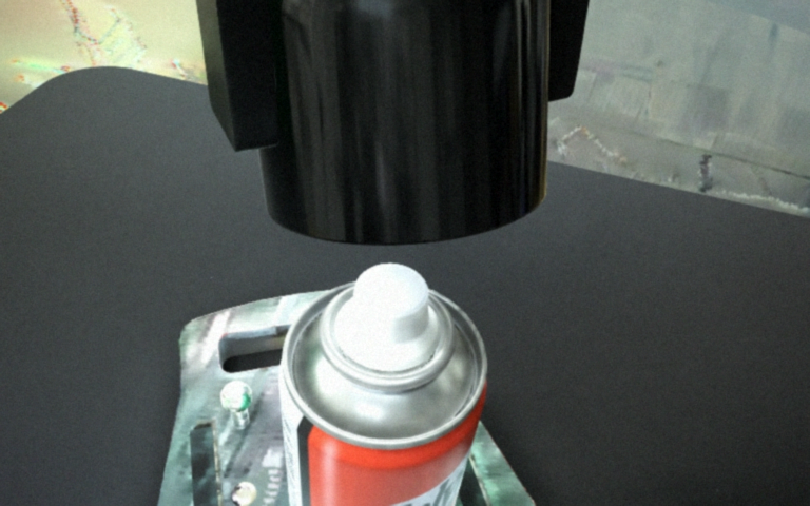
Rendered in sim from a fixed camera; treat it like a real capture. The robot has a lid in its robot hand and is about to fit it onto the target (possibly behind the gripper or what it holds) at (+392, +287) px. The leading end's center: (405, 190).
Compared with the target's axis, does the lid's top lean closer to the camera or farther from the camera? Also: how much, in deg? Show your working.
If it were straight, the lid would be seen about 52° from end-on
It's seen about 71° from end-on
Its top leans 71 - 52 = 19° farther from the camera, so its leading end points closer to the camera
=> Farther, 19°
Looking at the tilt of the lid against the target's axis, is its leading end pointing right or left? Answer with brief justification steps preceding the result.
Leading end at (405, 190)
30 mm back along its center line: (395, 25)
If it were straight, that would be at (420, 42)
The difference has a component of 28.1 px left
At about 6.02 px/mm, that's 28.1 / 6.02 = 4.7 mm
Its top leans asin(4.7 / 30) = 9° that way, so its leading end points right
=> Right
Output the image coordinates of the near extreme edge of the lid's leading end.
(391, 246)
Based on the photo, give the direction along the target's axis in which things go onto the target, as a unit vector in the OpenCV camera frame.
[-0.08, 0.72, 0.69]
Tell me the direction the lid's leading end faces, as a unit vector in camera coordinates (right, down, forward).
[0.06, 0.91, 0.41]
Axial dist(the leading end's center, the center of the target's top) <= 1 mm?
No
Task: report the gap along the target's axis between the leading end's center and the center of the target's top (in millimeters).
27.3 mm
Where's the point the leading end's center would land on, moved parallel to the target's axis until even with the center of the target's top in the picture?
(395, 288)
